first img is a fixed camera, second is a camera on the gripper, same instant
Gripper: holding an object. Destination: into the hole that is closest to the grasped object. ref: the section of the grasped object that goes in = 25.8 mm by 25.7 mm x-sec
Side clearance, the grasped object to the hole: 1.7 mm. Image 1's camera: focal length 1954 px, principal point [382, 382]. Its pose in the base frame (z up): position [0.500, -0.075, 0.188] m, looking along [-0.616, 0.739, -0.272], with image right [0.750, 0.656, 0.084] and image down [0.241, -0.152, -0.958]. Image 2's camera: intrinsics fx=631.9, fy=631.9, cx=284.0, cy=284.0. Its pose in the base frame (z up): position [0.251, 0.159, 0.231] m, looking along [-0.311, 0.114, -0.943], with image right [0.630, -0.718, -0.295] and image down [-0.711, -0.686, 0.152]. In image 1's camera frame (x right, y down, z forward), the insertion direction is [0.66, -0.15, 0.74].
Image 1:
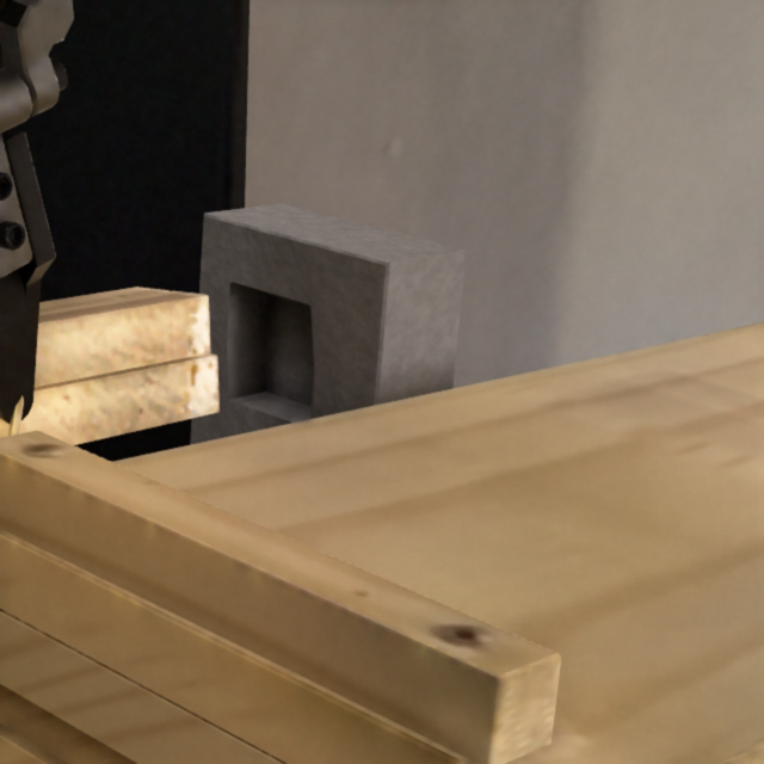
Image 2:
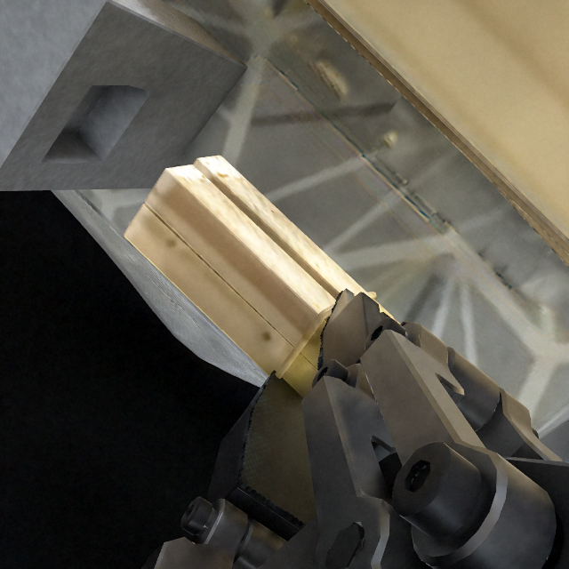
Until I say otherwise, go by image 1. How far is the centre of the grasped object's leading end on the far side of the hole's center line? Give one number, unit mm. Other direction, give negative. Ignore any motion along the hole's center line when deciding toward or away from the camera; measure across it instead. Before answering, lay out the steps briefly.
Image 1: leading end at [179, 348], hole at [269, 354]
Image 2: leading end at [171, 192], hole at [99, 125]
Let g be the gap along the axis, d the offset away from image 1's camera, and s the offset downward in image 1
s ≈ -5.4 mm
In image 1 it looks 19.5 mm out along the axis: 0.71 g + 0.7 d + 0.01 s = 19.5
In image 2 it looks -0.4 mm across the axis (down is positive): 0.76 d - 0.65 s = -0.4
Solving: g = 32.6 mm, d = -5.1 mm
So: -5.1

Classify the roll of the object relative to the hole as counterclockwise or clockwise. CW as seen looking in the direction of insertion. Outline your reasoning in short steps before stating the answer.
Across its leading end, its midline runs from [176, 290] to [181, 404]
Matched to the hole, that would run from [182, 291] to [175, 403]
So it's rolled about 8° counterclockwise
So: Counterclockwise

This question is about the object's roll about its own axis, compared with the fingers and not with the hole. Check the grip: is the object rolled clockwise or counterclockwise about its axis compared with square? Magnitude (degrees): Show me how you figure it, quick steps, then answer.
Across its leading end, its midline runs from [176, 290] to [181, 404]
Square in the fingers, that would run from [181, 291] to [176, 403]
So it's rolled about 7° counterclockwise
So: Counterclockwise, 7°

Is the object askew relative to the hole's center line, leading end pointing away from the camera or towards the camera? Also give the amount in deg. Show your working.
If it were straight, the object would be seen about 48° from end-on
It's seen about 48° from end-on
Its rear end leans 48 - 48 = 0°
So: 0°

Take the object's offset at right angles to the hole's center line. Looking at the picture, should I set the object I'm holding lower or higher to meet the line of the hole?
lower

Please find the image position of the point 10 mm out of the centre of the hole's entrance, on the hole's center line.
[239, 360]

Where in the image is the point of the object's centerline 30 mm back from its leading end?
[75, 368]

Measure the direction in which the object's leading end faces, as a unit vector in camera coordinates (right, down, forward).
[0.65, -0.15, 0.74]

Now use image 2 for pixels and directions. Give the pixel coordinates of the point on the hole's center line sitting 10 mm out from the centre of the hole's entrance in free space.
[122, 147]

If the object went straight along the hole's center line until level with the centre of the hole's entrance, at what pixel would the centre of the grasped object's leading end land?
[90, 115]

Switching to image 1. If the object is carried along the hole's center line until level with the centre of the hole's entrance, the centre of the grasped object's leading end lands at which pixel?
[280, 328]

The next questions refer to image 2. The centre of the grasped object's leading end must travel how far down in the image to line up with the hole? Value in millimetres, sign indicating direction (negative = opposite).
+0.4

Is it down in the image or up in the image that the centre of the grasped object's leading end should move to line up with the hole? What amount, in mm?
Down, 0.4 mm
